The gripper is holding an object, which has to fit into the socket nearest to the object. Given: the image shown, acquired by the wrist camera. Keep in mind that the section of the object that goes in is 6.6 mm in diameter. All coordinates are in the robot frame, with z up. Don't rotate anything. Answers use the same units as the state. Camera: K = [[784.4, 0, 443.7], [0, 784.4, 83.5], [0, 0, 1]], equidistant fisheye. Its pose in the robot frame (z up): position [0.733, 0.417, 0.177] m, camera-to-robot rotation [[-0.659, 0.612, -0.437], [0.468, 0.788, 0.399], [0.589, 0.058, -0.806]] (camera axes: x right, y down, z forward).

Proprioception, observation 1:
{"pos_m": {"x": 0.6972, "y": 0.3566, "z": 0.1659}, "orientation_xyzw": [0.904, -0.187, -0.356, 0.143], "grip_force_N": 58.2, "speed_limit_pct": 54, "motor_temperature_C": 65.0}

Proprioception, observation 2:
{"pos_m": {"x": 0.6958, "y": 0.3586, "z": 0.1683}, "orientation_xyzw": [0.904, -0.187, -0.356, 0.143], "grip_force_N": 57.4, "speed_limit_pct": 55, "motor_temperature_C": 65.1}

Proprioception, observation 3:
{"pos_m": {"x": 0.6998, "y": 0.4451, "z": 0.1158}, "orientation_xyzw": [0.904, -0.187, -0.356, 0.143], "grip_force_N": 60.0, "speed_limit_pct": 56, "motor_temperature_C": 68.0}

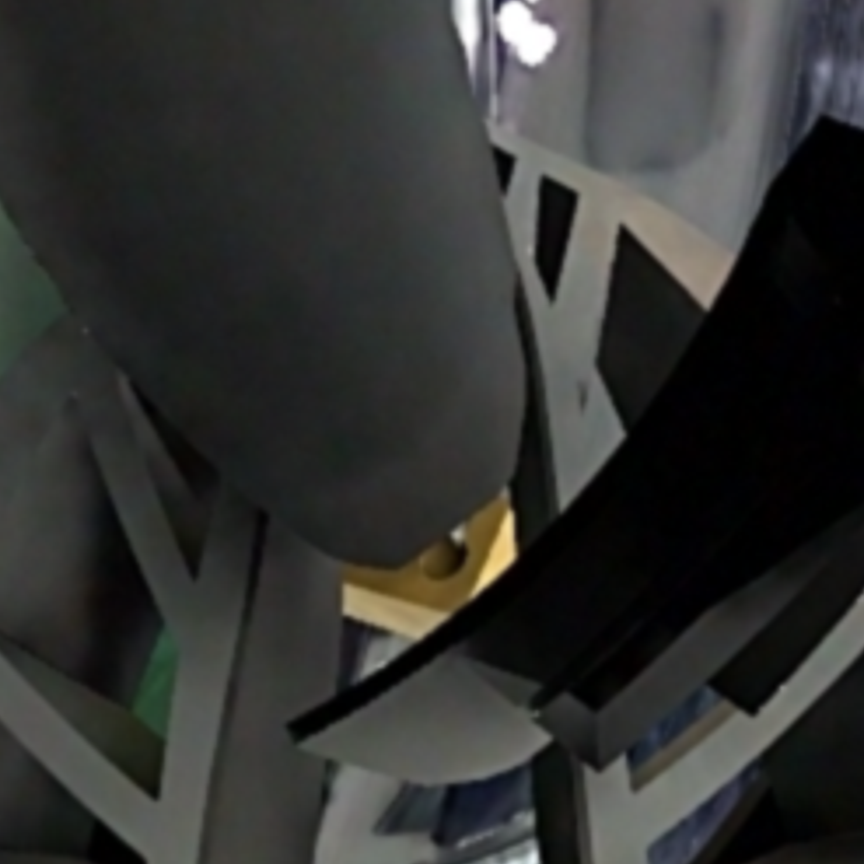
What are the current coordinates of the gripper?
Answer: {"x": 0.6998, "y": 0.4451, "z": 0.1158}
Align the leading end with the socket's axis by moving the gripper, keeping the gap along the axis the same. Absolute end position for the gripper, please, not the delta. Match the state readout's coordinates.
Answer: {"x": 0.7028, "y": 0.4451, "z": 0.1129}
